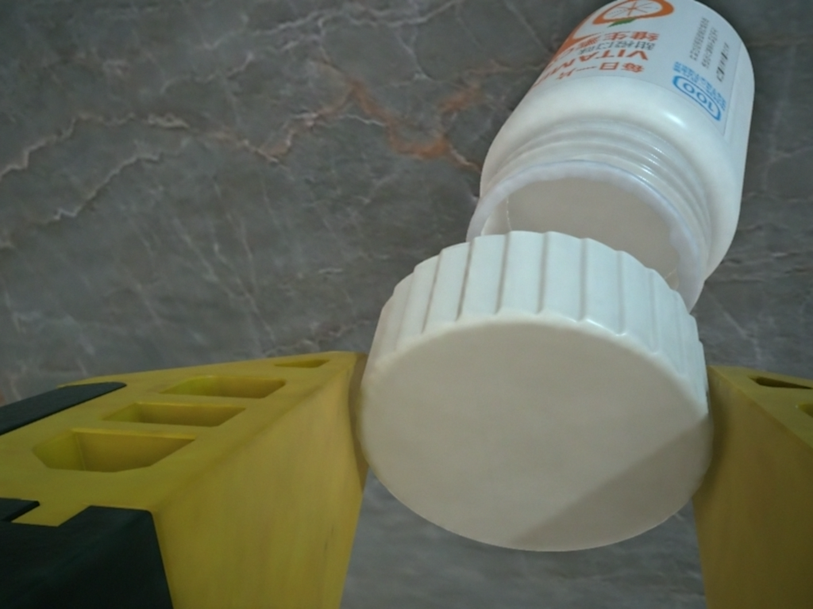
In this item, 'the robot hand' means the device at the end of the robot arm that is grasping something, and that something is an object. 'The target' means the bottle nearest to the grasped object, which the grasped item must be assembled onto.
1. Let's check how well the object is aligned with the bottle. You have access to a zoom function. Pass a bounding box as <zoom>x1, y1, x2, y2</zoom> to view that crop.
<zoom>270, 80, 760, 570</zoom>
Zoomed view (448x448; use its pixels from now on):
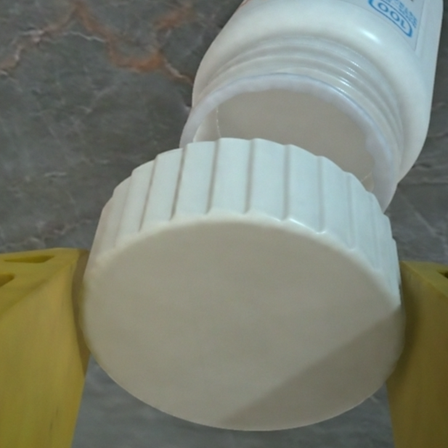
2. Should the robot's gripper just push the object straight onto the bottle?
Not yet. Swing the object's rear end 11 degrees to the left, pivoting on its leading end. Move the object 1 mm to the right. Then guide it straight on.
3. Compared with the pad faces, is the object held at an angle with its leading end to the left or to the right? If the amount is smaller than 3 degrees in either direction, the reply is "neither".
neither
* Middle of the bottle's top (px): [279, 175]
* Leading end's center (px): [240, 259]
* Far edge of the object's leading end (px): [205, 349]
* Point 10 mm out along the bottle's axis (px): [266, 209]
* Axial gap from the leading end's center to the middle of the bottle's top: 24 mm
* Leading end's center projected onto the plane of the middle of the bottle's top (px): [274, 173]
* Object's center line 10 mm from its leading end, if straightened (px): [222, 305]
